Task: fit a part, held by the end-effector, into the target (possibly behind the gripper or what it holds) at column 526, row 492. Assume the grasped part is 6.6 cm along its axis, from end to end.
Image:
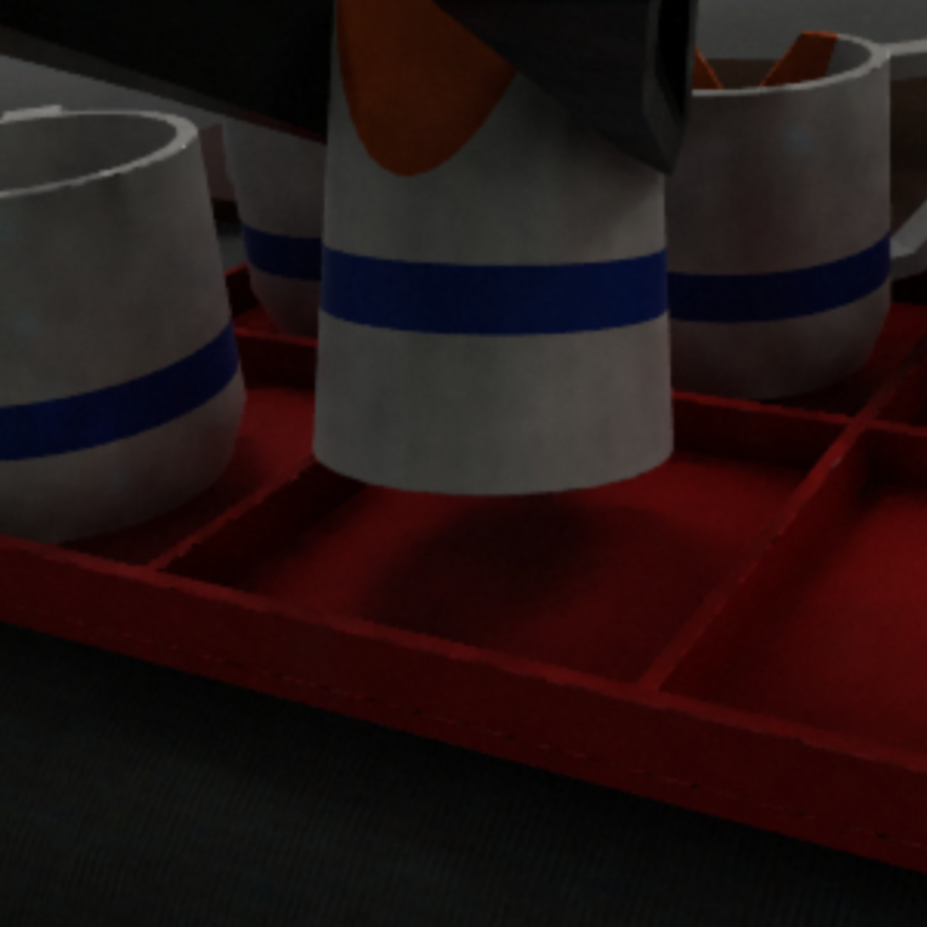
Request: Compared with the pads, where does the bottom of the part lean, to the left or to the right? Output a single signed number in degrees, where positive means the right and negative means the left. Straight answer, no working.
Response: 0

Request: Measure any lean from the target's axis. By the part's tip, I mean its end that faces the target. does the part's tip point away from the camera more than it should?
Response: no

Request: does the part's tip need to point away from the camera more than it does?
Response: yes

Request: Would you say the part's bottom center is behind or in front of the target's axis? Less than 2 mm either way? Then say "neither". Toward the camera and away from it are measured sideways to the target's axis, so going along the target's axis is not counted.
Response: neither

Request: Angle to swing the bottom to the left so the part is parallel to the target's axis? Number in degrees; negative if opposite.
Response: -7

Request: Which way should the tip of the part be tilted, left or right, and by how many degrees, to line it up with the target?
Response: Right, 7 degrees

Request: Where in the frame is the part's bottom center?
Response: (495, 444)

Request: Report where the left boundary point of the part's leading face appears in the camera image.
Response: (314, 446)

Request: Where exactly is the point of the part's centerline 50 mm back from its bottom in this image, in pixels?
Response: (497, 100)

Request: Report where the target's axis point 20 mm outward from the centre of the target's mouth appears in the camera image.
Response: (513, 370)

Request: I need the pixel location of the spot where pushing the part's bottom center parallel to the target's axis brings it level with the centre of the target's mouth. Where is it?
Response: (502, 499)

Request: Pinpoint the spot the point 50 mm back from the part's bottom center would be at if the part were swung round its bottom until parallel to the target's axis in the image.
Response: (457, 110)
